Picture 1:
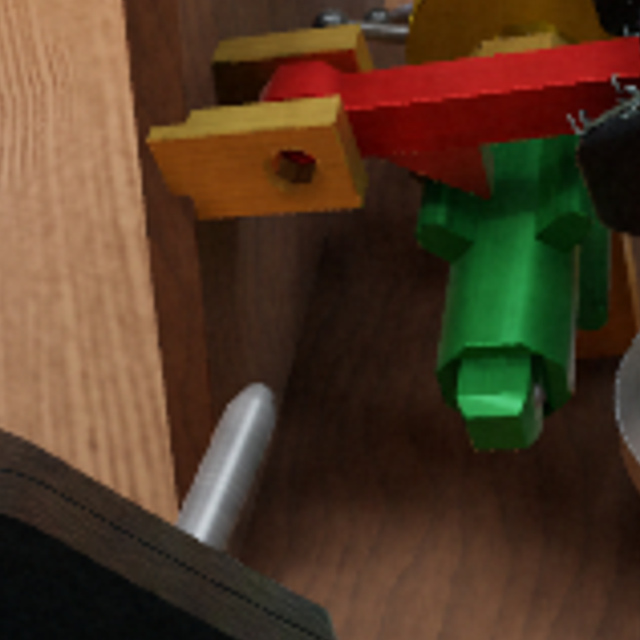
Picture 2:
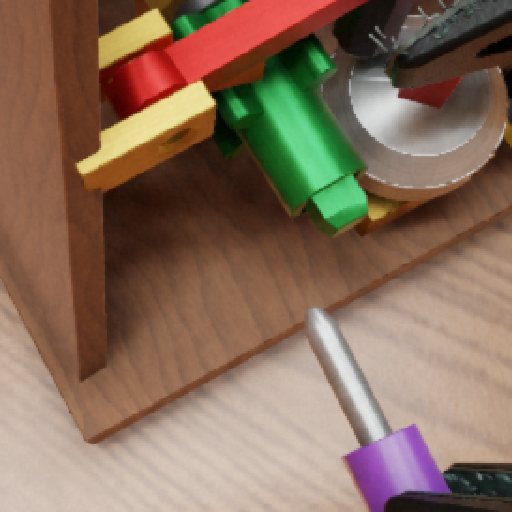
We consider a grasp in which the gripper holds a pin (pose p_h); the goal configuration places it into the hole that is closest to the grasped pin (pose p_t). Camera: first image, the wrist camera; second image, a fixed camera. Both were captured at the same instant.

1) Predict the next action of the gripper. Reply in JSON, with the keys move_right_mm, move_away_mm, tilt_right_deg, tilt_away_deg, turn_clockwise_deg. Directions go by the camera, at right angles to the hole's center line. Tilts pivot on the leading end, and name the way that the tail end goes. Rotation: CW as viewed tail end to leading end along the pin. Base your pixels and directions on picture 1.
{"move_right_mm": -3.5, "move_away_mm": 2.9, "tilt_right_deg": 6, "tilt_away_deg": 0, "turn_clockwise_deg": 0}
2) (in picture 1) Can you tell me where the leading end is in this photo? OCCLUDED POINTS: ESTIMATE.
(261, 390)
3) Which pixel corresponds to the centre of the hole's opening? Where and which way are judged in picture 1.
(294, 171)
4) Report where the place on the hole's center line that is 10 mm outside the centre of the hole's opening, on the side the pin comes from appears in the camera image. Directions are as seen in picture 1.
(279, 222)
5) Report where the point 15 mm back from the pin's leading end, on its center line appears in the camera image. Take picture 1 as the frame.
(218, 492)
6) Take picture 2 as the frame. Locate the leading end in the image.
(310, 308)
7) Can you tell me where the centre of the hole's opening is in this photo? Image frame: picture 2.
(178, 139)
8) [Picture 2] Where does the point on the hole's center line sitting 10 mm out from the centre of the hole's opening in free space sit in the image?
(205, 183)
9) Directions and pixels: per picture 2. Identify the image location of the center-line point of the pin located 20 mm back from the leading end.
(363, 413)
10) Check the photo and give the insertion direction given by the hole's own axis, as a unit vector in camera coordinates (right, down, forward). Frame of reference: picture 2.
[-0.48, -0.84, 0.25]
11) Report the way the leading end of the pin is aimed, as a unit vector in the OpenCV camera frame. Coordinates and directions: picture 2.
[-0.39, -0.87, 0.30]
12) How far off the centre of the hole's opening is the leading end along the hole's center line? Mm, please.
39.6 mm
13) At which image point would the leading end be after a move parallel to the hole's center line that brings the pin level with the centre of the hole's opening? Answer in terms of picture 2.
(199, 126)
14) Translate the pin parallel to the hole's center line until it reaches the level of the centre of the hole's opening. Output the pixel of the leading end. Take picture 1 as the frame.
(322, 163)
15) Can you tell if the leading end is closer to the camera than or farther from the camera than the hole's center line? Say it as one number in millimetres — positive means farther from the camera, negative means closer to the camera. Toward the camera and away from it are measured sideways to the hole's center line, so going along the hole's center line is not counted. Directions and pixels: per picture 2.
-0.1
